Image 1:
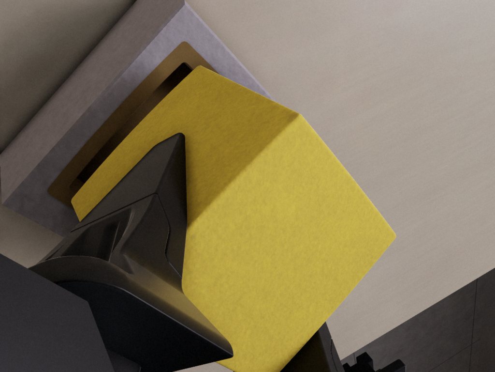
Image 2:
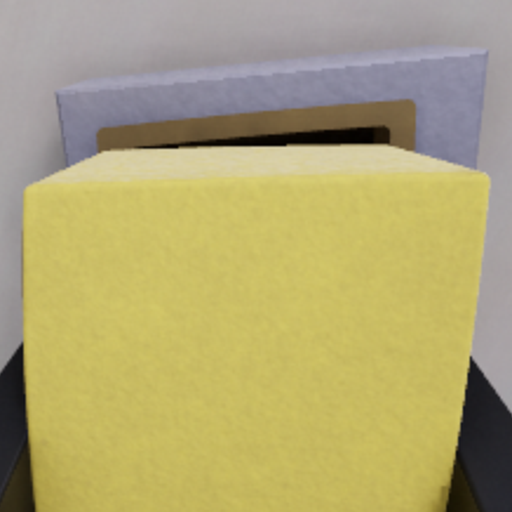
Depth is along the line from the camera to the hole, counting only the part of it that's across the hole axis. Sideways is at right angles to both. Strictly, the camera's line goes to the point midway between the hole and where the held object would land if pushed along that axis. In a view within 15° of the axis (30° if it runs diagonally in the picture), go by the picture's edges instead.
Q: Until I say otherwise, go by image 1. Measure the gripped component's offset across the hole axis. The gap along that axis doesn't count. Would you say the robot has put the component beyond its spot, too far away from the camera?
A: No

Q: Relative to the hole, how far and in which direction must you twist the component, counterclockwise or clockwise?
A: Twist it 3° counterclockwise.

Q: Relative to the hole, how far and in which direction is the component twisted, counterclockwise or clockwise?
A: It's twisted 3° clockwise.

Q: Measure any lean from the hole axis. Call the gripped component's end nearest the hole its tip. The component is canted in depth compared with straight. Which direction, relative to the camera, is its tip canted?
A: Away from the camera

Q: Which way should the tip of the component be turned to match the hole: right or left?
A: Right

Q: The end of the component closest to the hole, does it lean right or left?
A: It leans left.

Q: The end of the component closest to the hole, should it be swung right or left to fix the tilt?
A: It should be swung right.
